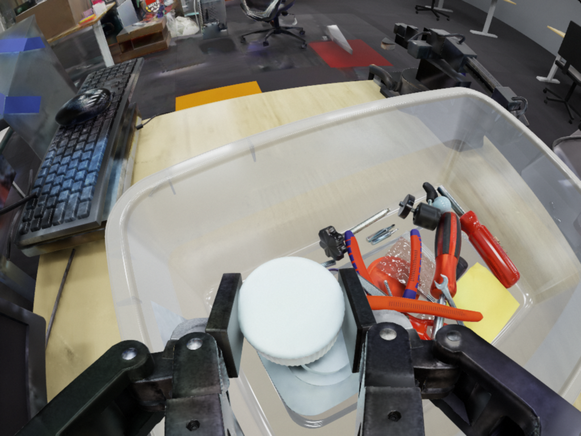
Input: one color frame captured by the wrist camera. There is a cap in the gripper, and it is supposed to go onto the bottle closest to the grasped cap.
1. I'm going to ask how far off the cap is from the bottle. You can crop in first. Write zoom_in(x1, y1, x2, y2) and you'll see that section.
zoom_in(170, 200, 400, 430)
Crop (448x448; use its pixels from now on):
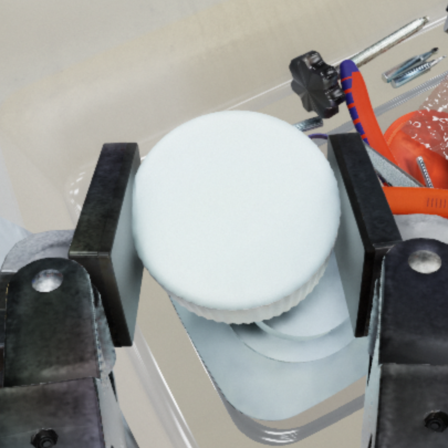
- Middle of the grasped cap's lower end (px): (239, 232)
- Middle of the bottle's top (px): (303, 276)
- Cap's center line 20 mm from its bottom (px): (232, 204)
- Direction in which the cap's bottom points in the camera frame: [0.06, 0.57, 0.82]

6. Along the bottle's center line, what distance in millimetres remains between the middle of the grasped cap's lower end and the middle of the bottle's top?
Unclear from nearly end-on: about 4 to 19 mm. A side view would settle it.
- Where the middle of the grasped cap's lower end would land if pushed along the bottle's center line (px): (238, 242)

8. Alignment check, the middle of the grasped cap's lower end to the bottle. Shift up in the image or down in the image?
Down

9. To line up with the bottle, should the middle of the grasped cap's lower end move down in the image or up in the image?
Down

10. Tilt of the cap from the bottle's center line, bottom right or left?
Right

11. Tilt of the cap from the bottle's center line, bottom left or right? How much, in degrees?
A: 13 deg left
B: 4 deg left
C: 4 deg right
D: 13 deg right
C

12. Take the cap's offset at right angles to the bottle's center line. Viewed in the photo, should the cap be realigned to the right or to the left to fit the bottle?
Right
